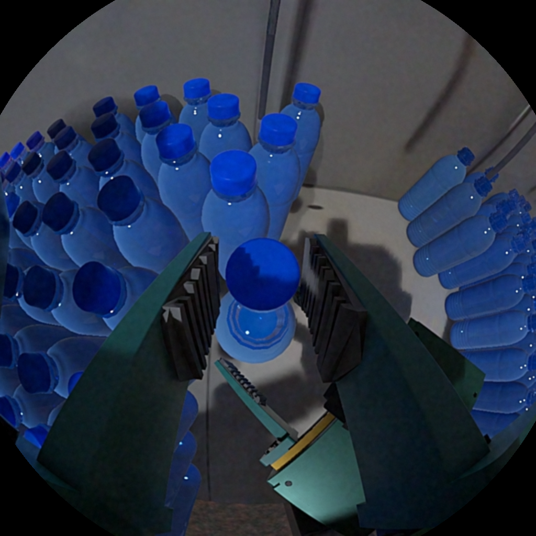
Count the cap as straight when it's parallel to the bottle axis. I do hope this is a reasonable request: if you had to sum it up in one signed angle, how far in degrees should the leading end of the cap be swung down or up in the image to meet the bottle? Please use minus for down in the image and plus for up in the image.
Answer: -4°

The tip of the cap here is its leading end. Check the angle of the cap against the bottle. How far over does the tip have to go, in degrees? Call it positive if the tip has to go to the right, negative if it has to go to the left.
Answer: -4°

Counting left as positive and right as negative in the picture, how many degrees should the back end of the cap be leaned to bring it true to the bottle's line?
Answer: -4°

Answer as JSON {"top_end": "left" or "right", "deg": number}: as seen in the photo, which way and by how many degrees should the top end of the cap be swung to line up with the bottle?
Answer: {"top_end": "right", "deg": 4}

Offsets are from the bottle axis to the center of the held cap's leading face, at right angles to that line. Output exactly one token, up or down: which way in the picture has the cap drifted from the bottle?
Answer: up

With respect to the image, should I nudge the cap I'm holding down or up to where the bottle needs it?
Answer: down
